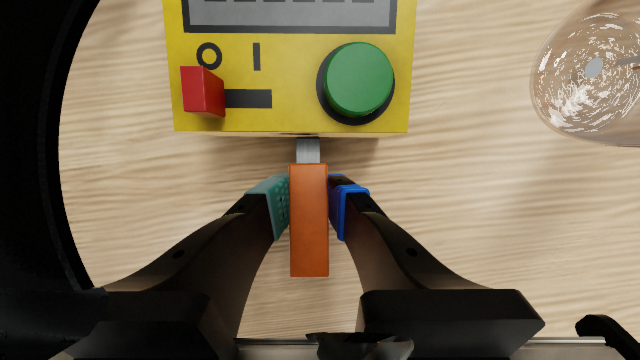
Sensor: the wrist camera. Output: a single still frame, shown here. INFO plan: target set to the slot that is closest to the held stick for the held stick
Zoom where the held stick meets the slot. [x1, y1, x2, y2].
[240, 110, 350, 220]
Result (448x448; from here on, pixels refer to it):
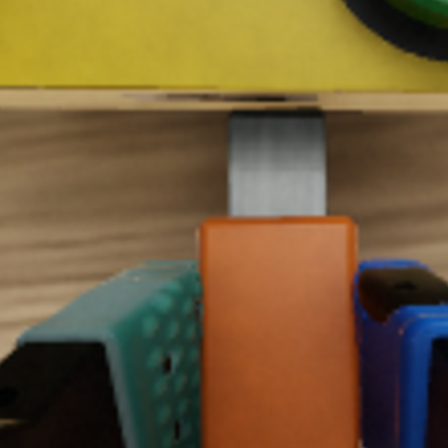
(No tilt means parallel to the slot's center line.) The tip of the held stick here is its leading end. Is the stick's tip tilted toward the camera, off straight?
No.
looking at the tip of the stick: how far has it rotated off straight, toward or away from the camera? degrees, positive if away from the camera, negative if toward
+10°
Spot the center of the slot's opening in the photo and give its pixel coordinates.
(222, 97)
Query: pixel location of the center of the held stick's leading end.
(277, 110)
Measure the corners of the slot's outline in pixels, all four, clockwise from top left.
(157, 95), (279, 96), (282, 100), (169, 99)
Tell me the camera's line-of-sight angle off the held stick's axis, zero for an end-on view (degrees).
78°
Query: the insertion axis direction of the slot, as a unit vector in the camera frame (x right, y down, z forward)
[0.01, -0.99, -0.15]
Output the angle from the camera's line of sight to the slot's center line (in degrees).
87°
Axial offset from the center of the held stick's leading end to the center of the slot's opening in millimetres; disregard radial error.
1.4 mm
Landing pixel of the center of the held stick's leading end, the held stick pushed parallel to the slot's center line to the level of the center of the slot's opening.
(277, 99)
